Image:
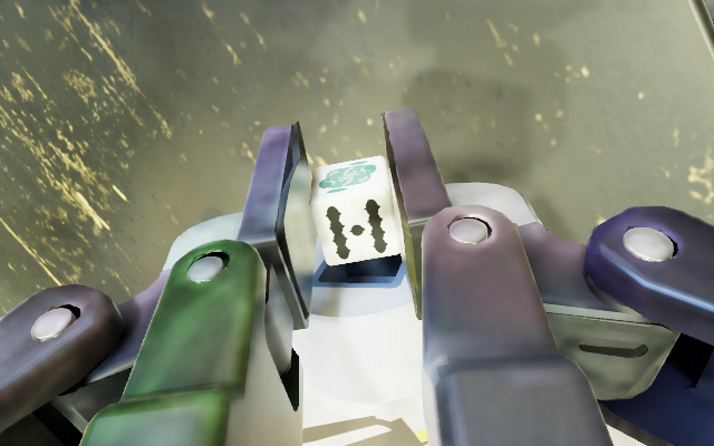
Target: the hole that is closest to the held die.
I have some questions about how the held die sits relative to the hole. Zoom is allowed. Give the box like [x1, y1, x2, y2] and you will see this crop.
[260, 130, 440, 310]
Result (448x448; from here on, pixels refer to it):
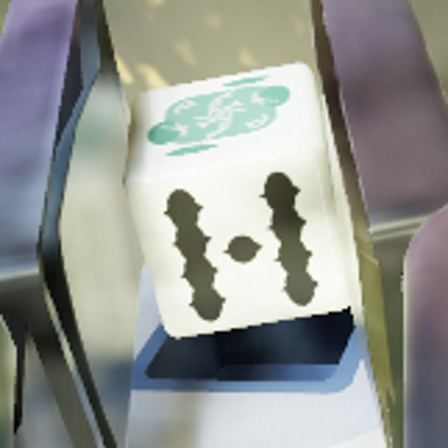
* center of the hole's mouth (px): (262, 326)
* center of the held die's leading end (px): (257, 275)
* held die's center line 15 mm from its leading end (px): (225, 123)
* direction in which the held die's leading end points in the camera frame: [0.18, 0.83, 0.52]
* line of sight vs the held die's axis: 56 deg
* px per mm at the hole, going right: 11.2
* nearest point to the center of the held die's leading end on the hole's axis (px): (251, 275)
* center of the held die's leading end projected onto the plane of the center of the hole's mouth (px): (268, 326)

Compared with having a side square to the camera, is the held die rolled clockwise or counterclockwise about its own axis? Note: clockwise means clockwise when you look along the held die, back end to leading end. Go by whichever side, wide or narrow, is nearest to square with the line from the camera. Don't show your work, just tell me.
clockwise

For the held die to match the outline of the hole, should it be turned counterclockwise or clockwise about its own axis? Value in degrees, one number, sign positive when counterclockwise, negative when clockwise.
-18

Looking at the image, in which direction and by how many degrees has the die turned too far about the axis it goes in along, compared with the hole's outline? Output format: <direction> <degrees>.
counterclockwise 18

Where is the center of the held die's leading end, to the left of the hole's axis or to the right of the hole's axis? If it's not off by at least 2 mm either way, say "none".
none

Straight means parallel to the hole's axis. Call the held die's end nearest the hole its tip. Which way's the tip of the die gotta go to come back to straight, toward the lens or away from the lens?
Toward
